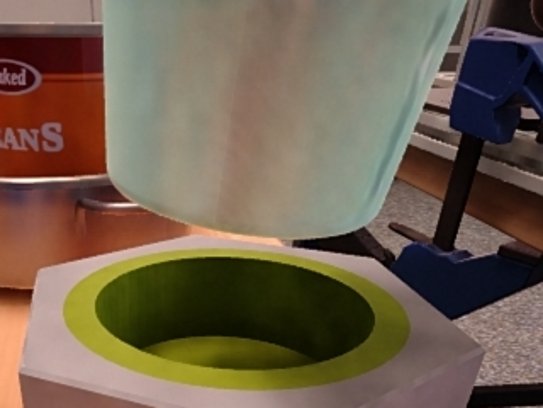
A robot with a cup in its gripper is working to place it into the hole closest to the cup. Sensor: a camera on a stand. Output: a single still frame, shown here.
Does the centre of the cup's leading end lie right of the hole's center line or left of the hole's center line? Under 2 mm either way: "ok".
ok
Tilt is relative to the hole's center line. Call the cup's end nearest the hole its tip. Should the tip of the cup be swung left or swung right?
It should be swung right.
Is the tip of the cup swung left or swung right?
It's swung left.
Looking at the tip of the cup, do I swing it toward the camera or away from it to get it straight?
Toward
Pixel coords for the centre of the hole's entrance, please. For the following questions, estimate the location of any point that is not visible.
(231,302)
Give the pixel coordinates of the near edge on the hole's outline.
(226,369)
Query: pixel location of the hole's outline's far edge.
(235,257)
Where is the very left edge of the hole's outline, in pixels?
(97,294)
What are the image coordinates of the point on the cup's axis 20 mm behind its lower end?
(271,21)
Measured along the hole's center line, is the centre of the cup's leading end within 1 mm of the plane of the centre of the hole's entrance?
no
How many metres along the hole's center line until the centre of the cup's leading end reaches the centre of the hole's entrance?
0.0158 m
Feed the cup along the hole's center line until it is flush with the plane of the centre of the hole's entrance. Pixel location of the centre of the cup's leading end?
(231,300)
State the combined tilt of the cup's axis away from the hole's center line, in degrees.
7 deg
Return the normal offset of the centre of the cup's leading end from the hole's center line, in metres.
0.0008 m
